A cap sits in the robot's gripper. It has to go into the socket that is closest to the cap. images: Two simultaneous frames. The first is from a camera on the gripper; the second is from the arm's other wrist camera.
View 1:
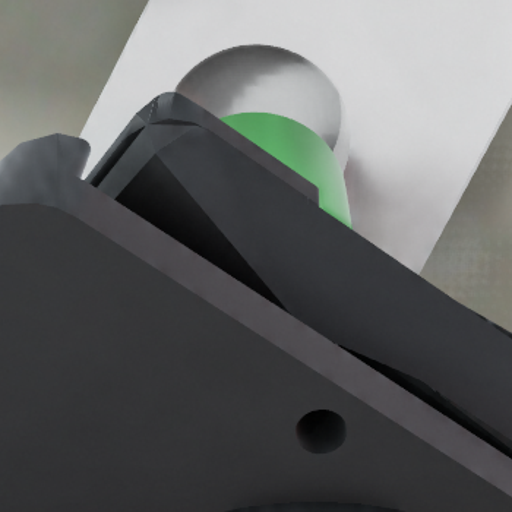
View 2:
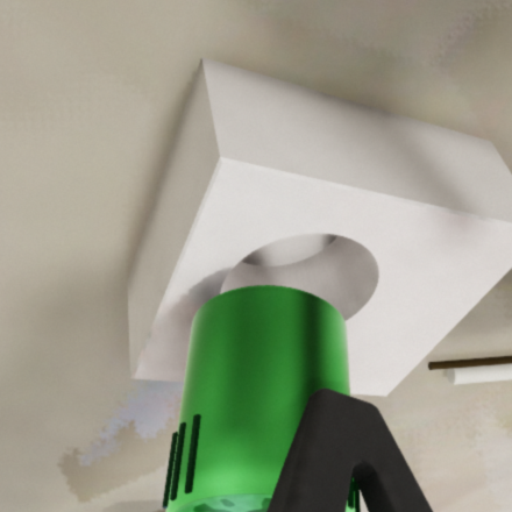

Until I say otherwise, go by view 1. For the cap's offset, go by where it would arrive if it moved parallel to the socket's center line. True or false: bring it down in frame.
False
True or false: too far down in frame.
True
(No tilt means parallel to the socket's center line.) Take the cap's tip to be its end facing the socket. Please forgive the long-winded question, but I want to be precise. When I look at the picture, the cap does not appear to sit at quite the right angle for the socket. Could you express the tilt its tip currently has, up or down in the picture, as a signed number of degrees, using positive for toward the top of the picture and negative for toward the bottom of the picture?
+12°
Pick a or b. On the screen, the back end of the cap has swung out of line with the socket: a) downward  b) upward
a
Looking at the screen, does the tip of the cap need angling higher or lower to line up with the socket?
Lower
